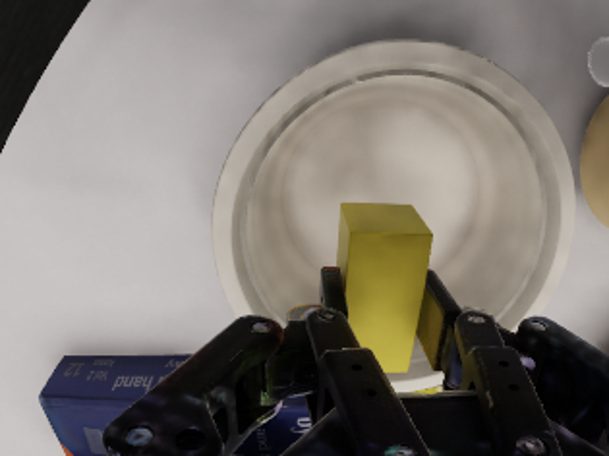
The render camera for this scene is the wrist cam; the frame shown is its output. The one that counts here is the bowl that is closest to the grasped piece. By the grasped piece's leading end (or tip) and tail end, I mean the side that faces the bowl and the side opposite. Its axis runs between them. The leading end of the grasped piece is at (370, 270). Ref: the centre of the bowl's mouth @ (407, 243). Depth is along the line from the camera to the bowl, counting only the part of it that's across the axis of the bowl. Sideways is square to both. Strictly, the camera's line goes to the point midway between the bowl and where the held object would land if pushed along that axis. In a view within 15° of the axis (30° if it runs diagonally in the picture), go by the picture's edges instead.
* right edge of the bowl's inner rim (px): (557, 178)
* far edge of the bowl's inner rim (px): (450, 366)
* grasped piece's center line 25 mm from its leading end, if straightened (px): (379, 303)
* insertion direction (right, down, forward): [0.03, -0.44, 0.90]
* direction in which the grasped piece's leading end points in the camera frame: [0.02, -0.44, 0.90]
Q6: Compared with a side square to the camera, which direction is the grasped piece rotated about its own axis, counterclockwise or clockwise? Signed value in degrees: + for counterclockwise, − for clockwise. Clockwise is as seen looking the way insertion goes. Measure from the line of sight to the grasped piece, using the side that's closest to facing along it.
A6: -22
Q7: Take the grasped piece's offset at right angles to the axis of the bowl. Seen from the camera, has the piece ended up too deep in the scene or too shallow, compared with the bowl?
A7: Too deep
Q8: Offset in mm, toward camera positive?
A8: -4.5 mm
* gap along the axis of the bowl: 0.7 mm
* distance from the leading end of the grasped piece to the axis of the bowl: 18.5 mm
